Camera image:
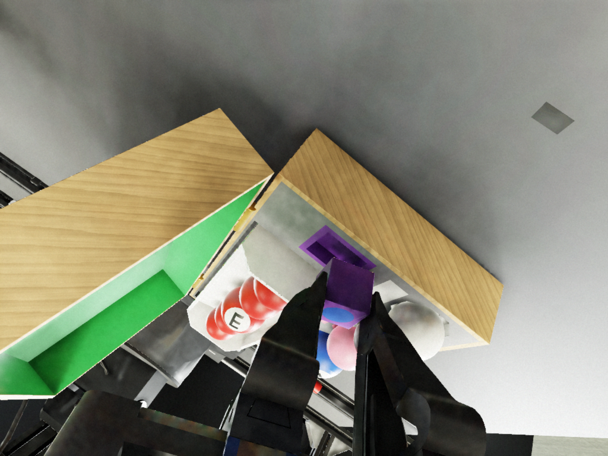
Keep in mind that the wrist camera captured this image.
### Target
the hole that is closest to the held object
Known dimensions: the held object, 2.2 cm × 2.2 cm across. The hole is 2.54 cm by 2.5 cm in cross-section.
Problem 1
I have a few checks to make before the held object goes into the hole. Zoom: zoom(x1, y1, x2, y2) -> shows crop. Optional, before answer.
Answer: zoom(280, 190, 430, 340)
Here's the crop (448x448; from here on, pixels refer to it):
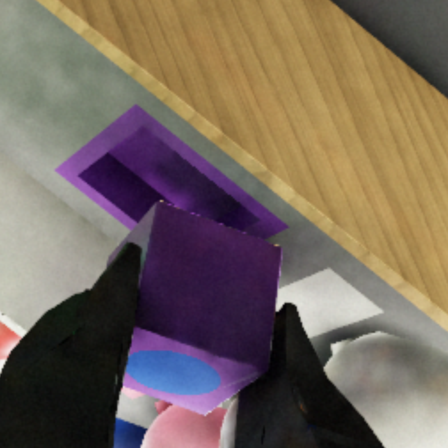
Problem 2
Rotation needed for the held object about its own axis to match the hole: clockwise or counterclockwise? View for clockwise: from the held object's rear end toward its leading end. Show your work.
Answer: Across its leading end, its midline runs from (131, 227) to (253, 273)
Matched to the hole, that would run from (136, 223) to (247, 277)
So it's rolled about 9° counterclockwise
Final answer: clockwise
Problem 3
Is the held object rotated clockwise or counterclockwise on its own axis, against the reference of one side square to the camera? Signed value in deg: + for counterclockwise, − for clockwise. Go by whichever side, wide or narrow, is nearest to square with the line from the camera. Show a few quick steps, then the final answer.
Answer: Across its leading end, its midline runs from (131, 227) to (253, 273)
Square to the camera, that would run from (127, 238) to (260, 263)
So it's rolled about 20° clockwise
Final answer: -20
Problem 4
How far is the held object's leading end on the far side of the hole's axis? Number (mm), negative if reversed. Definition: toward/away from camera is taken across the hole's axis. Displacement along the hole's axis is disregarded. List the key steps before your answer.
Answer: Leading end at (193, 250), hole at (165, 197)
Gap along the axis ≈ 7.8 mm
Pushed straight in, it lands at (212, 215)
Its miss has a component of 6.9 px toward the camera
Scale that way ≈ 3.14 px/mm
Offset = 6.9 / 3.14 = 2.2 mm
Final answer: -2.2
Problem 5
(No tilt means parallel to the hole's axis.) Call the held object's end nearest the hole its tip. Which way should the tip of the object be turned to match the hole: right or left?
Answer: Right
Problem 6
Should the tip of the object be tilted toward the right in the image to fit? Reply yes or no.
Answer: yes
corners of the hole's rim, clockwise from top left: (76, 174), (143, 125), (262, 222), (184, 260)
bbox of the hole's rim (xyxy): [76, 125, 262, 260]
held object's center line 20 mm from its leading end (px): (173, 361)
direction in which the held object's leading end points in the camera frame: [0.21, -0.78, 0.59]
